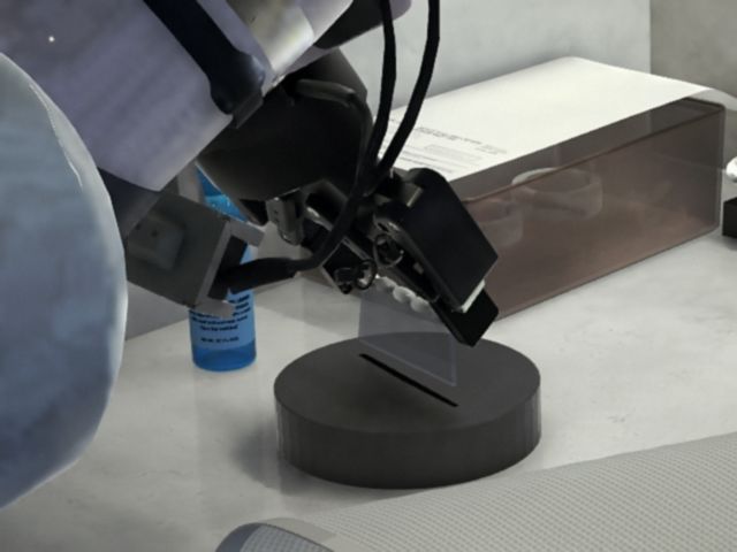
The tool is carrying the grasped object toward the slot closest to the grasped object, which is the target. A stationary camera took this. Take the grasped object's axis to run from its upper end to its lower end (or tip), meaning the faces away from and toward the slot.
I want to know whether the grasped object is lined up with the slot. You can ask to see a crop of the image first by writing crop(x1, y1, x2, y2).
crop(320, 270, 520, 470)
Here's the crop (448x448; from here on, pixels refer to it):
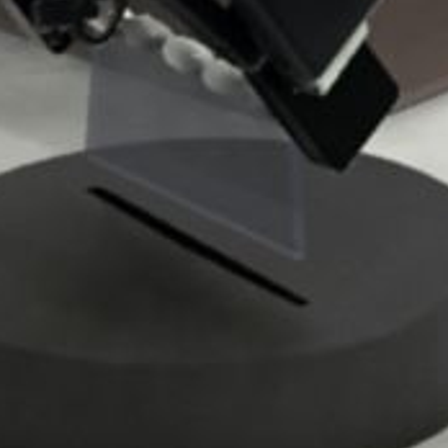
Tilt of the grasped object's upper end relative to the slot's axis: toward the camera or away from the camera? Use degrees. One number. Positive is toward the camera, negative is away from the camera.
-2
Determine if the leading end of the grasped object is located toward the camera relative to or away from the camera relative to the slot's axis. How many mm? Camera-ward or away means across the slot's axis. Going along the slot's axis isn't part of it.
Away, 1 mm
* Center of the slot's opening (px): (193, 245)
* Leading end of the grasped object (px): (191, 207)
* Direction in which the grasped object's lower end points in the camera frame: [0.03, 0.95, 0.31]
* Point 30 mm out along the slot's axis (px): (187, 103)
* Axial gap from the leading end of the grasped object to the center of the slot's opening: 8 mm
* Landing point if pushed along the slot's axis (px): (193, 244)
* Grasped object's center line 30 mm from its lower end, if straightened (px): (185, 64)
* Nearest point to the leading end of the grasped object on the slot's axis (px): (192, 208)
